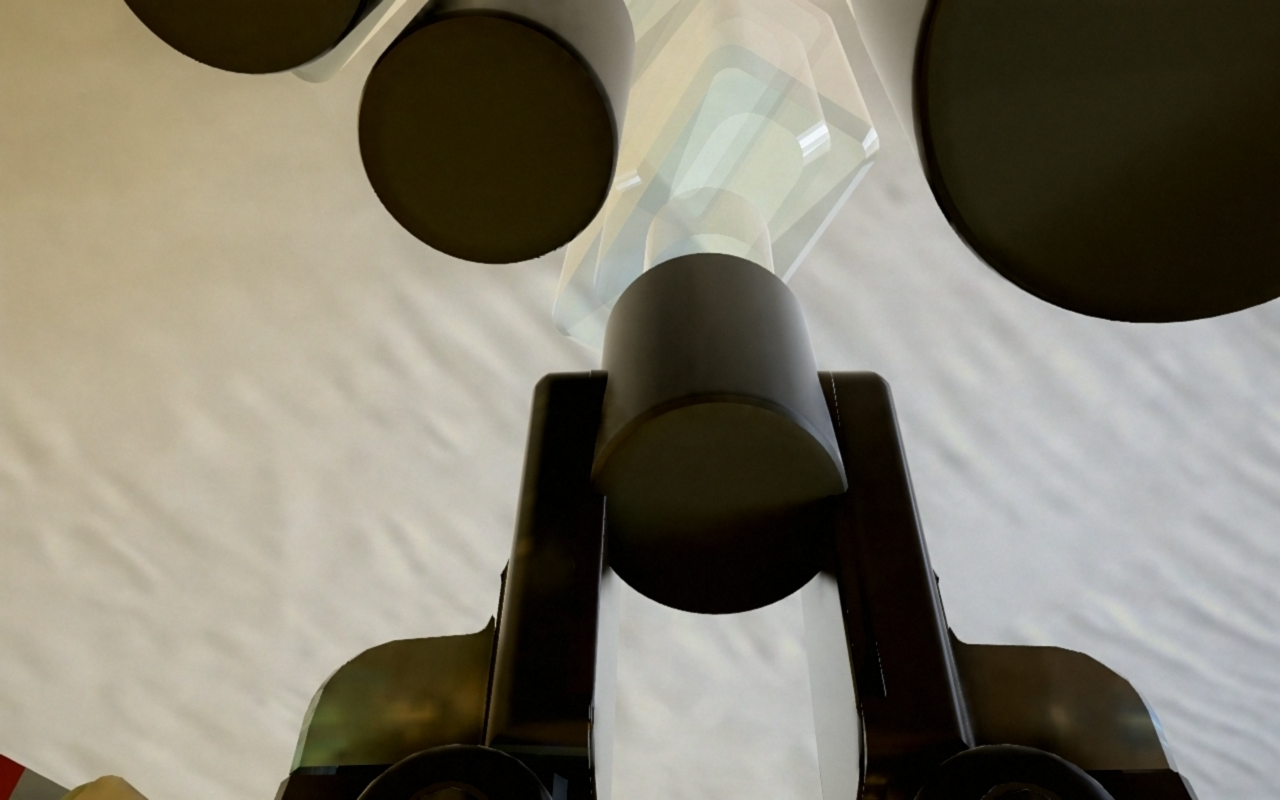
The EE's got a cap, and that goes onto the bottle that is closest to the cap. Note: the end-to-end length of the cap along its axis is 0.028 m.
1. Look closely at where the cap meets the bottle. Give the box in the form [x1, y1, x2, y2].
[570, 130, 1010, 570]
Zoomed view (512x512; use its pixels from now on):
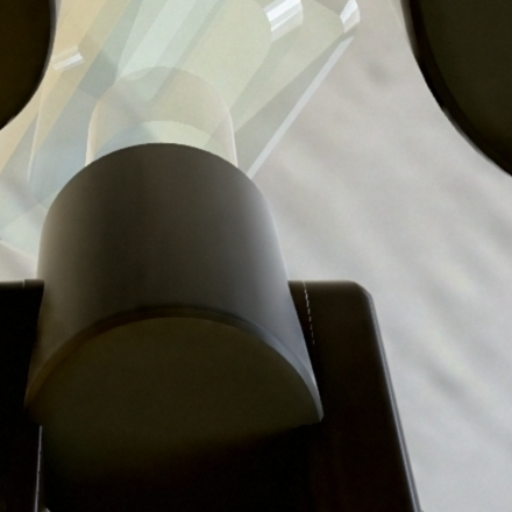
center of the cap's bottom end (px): [158, 254]
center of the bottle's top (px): [161, 193]
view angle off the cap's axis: 26 deg
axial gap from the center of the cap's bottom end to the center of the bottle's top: 1 mm
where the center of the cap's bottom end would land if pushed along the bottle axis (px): [158, 246]
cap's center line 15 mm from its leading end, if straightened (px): [159, 356]

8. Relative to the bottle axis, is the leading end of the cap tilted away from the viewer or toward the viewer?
away

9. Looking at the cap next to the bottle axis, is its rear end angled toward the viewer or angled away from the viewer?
toward

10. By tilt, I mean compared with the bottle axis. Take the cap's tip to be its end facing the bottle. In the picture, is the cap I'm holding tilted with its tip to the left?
Yes

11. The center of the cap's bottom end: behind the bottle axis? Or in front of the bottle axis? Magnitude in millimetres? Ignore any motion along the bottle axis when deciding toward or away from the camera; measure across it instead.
5 mm behind

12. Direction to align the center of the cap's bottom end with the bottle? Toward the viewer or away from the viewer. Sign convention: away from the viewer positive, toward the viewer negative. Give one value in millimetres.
-5

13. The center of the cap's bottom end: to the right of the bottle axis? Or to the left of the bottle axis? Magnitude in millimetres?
0 mm
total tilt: 3 deg
